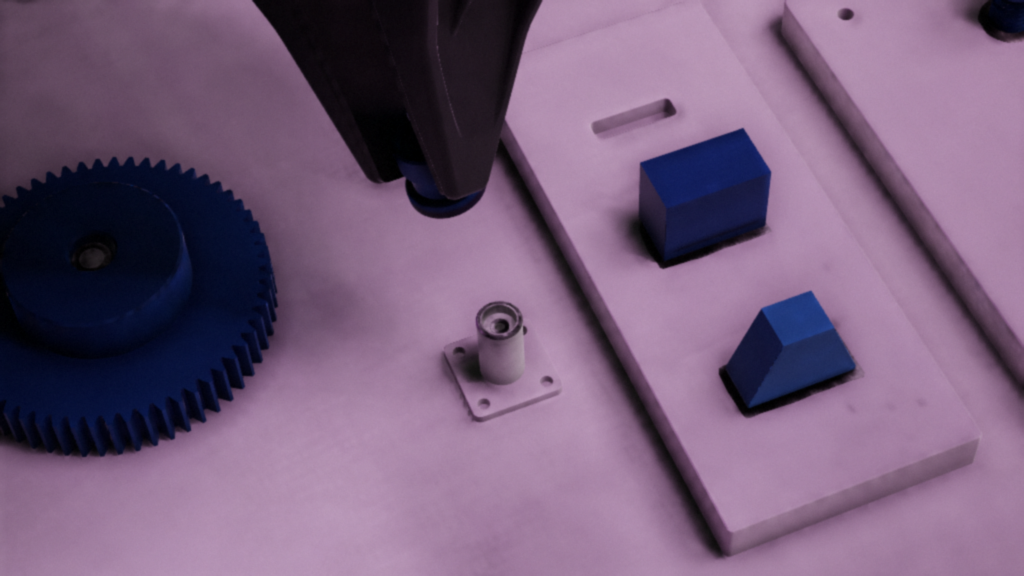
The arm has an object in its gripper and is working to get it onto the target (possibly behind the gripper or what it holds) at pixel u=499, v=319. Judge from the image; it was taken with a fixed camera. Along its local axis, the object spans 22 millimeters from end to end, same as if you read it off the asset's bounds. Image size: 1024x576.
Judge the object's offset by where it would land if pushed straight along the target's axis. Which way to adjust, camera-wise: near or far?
Near.
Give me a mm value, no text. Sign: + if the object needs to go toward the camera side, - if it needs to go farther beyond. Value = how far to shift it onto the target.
8.2
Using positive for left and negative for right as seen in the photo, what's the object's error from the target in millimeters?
+6.9 mm
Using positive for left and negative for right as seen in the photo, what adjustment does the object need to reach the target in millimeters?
-6.9 mm
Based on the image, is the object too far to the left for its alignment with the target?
Yes
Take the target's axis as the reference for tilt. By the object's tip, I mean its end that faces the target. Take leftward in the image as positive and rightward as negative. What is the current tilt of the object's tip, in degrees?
-11°
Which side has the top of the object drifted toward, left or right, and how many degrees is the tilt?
Left, 11°
